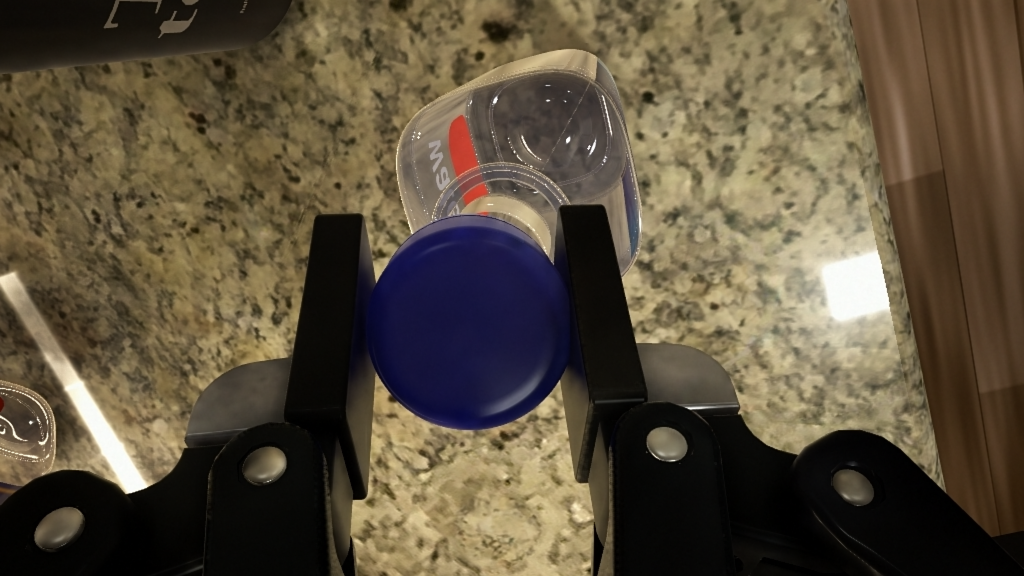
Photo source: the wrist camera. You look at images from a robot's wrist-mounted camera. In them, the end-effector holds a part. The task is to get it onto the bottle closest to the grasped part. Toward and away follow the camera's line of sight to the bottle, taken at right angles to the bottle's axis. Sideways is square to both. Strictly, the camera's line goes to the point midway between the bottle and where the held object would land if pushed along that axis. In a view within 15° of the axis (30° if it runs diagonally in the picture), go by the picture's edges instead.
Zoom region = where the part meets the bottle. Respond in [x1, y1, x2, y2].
[380, 130, 650, 400]
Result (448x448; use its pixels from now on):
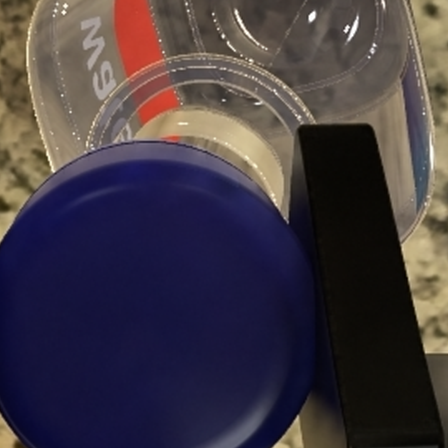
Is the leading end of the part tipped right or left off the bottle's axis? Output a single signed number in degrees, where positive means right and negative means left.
-5
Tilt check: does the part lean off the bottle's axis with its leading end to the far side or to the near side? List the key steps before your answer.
If it were straight, the part would be seen about 25° from end-on
It's seen about 11° from end-on
Its tail end leans 25 - 11 = 14° to the near side, so its leading end points to the far side
So: far side
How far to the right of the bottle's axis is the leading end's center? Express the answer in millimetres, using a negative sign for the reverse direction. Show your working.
Leading end at (150, 287), bottle at (184, 223)
Gap along the axis ≈ 20.8 mm
Pushed straight on, it lands at (179, 221)
Its miss has a component of 5.4 px left
Scale that way ≈ 8.37 px/mm
Offset = 5.4 / 8.37 = 0.6 mm
So: -0.6
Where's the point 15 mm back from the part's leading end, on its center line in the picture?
(151, 318)
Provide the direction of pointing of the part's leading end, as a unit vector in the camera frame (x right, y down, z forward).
[-0.06, -0.17, 0.98]
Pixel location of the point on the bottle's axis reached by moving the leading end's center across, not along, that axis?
(155, 290)
